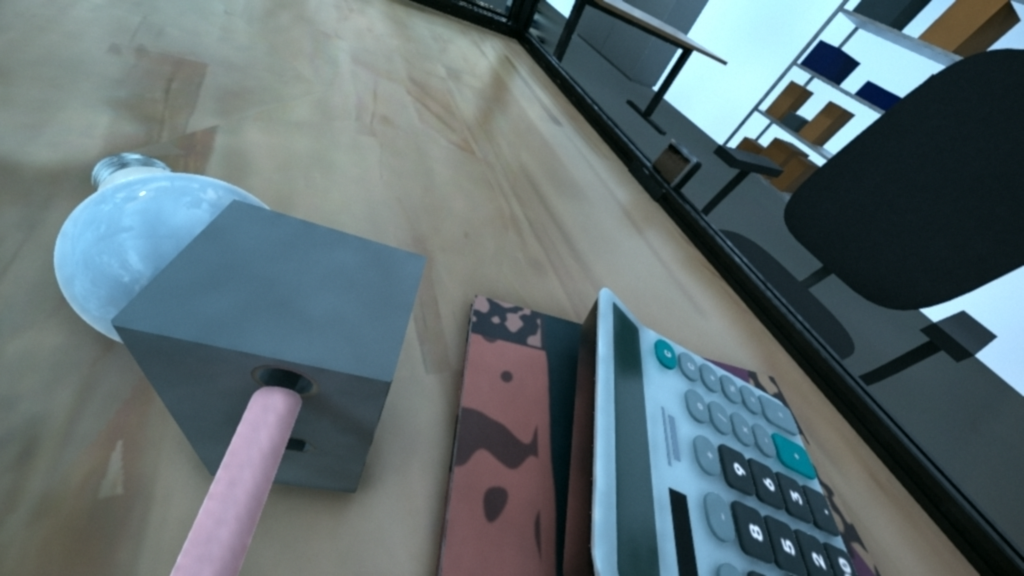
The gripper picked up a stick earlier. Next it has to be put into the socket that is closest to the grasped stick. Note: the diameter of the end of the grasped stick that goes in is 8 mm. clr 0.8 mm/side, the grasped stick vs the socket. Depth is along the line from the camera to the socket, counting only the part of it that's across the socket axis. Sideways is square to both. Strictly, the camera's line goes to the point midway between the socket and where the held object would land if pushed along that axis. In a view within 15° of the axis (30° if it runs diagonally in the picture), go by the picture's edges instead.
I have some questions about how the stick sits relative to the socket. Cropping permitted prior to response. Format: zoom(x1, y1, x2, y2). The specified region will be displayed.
zoom(120, 266, 430, 576)
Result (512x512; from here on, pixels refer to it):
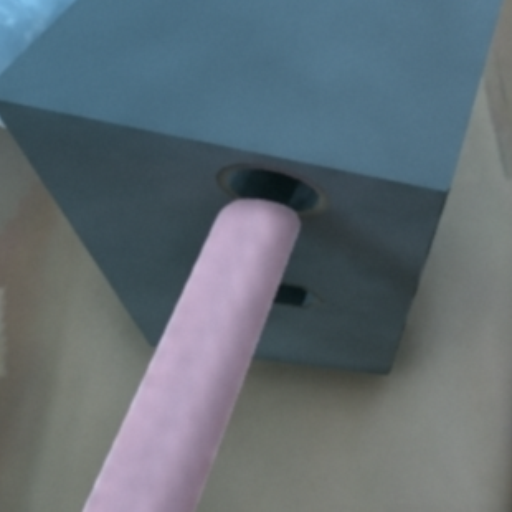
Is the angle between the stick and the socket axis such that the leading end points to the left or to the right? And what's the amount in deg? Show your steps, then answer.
Leading end at (266, 205)
20 mm back along its center line: (179, 416)
If it were straight, that would be at (162, 411)
The difference has a component of 19.4 px to the right
At about 12.56 px/mm, that's 19.4 / 12.56 = 1.5 mm
Its tail end leans asin(1.5 / 20) = 4° that way, so its leading end points to the left
=> left, 4°
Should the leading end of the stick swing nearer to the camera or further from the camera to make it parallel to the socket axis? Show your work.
If it were straight, the stick would be seen about 67° from end-on
It's seen about 77° from end-on
Its tail end leans 77 - 67 = 10° further from the camera, so its leading end points nearer to the camera
=> further
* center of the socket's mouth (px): (274, 191)
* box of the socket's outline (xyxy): [226, 168, 319, 211]
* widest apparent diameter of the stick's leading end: 79 px
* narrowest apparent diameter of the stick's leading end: 17 px
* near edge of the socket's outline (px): (283, 173)
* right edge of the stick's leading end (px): (304, 213)
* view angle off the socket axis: 66°
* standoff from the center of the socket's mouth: 1.6 mm
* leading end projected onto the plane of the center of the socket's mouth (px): (273, 192)
